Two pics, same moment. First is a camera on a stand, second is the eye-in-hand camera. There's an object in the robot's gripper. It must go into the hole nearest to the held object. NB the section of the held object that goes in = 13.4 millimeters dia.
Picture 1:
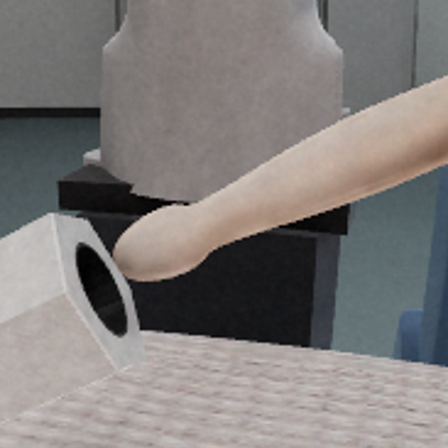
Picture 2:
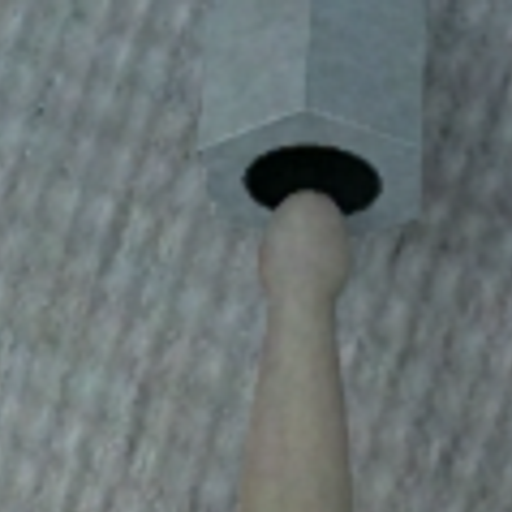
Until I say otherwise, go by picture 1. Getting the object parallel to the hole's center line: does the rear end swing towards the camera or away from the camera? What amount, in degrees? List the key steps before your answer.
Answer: If it were straight, the object would be seen about 74° from end-on
It's seen about 75° from end-on
Its rear end leans 75 - 74 = 1° away from the camera, so its leading end points towards the camera
Answer: Towards, 1°

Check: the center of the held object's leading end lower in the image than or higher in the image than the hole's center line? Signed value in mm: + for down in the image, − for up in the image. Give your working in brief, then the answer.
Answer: Leading end at [117, 264], hole at [102, 289]
Gap along the axis ≈ 5.2 mm
Pushed straight in, it lands at [93, 276]
Its miss has a component of 15.6 px up in the image
Scale that way ≈ 5.13 px/mm
Offset = 15.6 / 5.13 = 3.0 mm
Answer: -3.0

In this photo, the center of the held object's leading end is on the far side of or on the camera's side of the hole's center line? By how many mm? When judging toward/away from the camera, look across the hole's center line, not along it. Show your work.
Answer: Picture 1: leading end at [117, 264], hole at [102, 289]
Picture 2: leading end at [309, 197], hole at [312, 183]
Let g be the gap along the axis, d the offset away from picture 1's camera, and s the offset downward in picture 1
s ≈ -3.0 mm
In picture 1 it looks 4.6 mm out along the axis: 0.95 g + 0.31 d = 4.6
In picture 2 it looks -0.3 mm across the axis (right is positive): 0.96 d - 0.28 s = -0.3
Solving: g = 5.2 mm, d = -1.2 mm
Answer: Camera's side, 1.2 mm
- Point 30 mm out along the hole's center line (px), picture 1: [241, 224]
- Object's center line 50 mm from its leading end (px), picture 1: [360, 158]
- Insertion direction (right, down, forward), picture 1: [-0.87, 0.38, 0.31]
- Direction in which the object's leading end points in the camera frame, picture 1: [-0.89, 0.37, 0.28]
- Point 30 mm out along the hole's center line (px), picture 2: [301, 346]
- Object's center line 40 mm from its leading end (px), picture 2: [298, 432]
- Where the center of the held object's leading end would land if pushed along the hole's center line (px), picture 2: [311, 171]
